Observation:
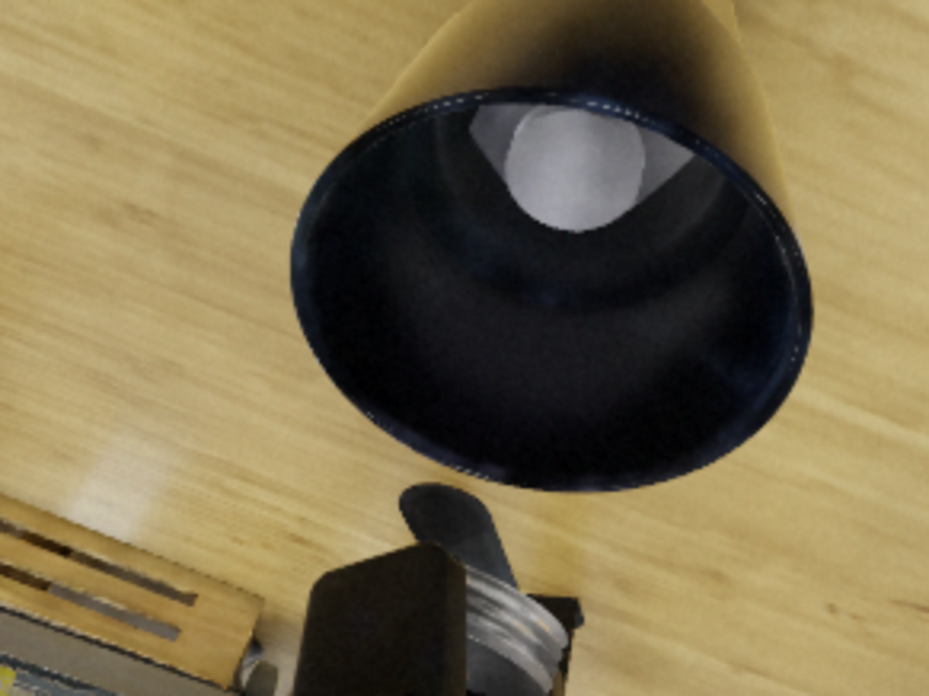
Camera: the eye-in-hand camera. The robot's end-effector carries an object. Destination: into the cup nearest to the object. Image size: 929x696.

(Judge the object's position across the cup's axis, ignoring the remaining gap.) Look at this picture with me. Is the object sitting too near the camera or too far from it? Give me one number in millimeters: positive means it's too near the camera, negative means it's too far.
-26.9 mm
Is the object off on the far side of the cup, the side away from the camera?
Yes
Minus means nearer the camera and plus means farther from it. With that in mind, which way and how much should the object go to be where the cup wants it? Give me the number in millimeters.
-26.9 mm
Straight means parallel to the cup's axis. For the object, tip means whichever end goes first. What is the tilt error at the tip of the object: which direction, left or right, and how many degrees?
Right, 9.8°
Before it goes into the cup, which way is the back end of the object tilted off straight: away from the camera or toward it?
The back end is tilted 9.1° away from the camera.
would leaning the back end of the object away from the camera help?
no
